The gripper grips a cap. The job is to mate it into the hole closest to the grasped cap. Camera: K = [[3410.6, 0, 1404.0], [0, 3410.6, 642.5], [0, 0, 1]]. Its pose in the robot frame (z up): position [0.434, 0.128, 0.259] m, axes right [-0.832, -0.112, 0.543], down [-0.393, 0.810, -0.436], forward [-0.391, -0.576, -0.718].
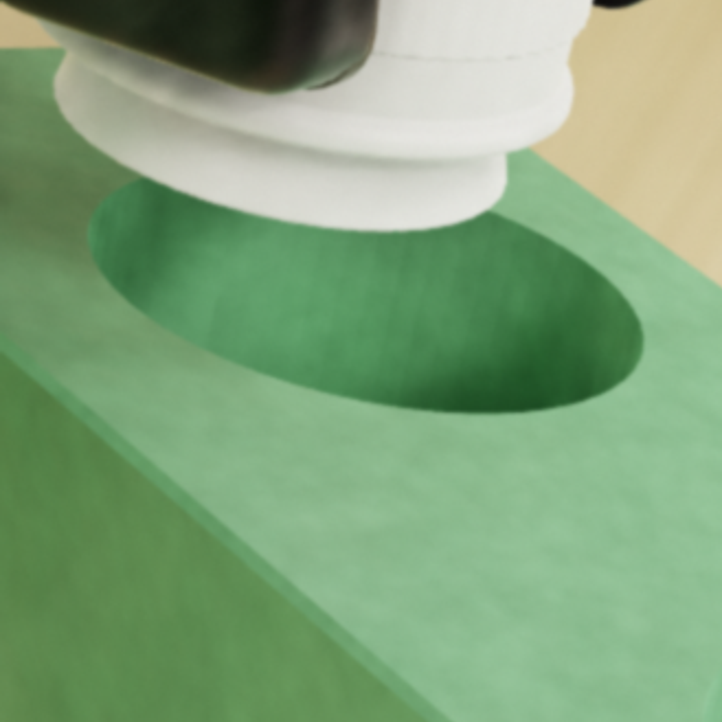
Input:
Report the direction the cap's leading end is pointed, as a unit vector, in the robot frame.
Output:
[-0.23, 0.48, -0.85]
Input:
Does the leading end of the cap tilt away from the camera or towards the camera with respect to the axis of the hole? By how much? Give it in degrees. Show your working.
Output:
If it were straight, the cap would be seen about 68° from end-on
It's seen about 68° from end-on
Its tail end leans 68 - 68 = 0°
Final answer: 0 degrees
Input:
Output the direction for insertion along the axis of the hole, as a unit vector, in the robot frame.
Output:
[-0.23, 0.48, -0.85]
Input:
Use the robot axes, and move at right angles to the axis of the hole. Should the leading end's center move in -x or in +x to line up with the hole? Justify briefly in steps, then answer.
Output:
Move right ≈ 6.7 mm, along [-0.97, -0.13, 0.19]
Move away from the camera ≈ 7.2 mm, along [0.02, -0.87, -0.50]
x: 6.7 × -0.97 + 7.2 × 0.02 = -6.4 mm
Final answer: -x
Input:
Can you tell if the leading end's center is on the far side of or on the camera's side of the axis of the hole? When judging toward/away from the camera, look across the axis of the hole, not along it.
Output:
camera's side
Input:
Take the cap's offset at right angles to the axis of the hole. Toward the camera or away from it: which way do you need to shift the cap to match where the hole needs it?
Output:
Away
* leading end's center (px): (285, 133)
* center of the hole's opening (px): (374, 282)
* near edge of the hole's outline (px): (353, 399)
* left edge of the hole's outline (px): (90, 219)
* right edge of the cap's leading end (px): (505, 185)
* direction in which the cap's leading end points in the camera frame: [-0.32, 0.85, 0.42]
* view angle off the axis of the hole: 66 degrees
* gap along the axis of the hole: 11.3 mm
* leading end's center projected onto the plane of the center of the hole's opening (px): (250, 305)
